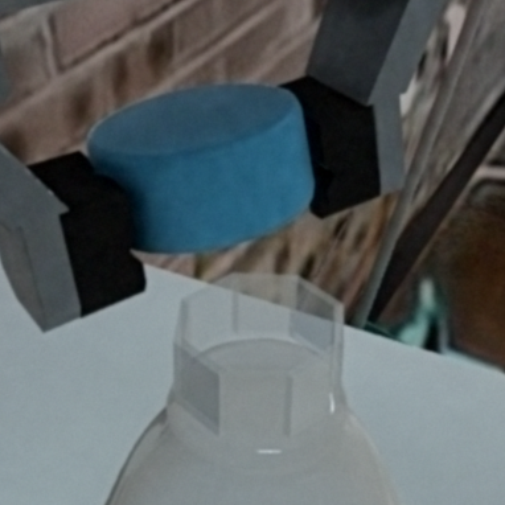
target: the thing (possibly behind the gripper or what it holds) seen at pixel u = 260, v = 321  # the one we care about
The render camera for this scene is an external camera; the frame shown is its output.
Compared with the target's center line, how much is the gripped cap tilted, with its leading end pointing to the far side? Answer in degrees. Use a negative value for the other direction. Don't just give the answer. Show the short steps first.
Leading end at [213, 209]
10 mm back along its center line: [200, 147]
If it were straight, that would be at [213, 151]
The difference has a component of 5.1 px to the far side
At about 3.38 px/mm, that's 5.1 / 3.38 = 1.5 mm
Its tail end leans asin(1.5 / 10) = 9° that way, so its leading end points to the near side
Final answer: -9

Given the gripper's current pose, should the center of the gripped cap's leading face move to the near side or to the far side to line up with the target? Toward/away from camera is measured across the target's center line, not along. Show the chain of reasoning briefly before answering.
Leading end at [213, 209], target at [260, 321]
Gap along the axis ≈ 10.4 mm
Pushed straight on, it lands at [212, 266]
Its miss has a component of 55.7 px to the far side
Scale that way ≈ 4.02 px/mm
Offset = 55.7 / 4.02 = 13.9 mm
Final answer: Near side

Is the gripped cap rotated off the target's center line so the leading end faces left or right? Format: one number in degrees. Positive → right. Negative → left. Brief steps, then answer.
Leading end at [213, 209]
10 mm back along its center line: [200, 147]
If it were straight, that would be at [213, 151]
The difference has a component of 14.0 px left
At about 7.01 px/mm, that's 14.0 / 7.01 = 2.0 mm
Its tail end leans asin(2.0 / 10) = 12° that way, so its leading end points right
Final answer: 12

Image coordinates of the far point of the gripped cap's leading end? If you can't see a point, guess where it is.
[218, 170]

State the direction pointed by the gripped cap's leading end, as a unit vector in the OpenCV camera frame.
[0.11, 0.92, 0.39]

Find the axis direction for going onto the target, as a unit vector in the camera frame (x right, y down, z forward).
[-0.11, 0.86, 0.49]

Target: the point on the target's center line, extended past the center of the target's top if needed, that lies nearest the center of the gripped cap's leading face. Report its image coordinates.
[262, 263]
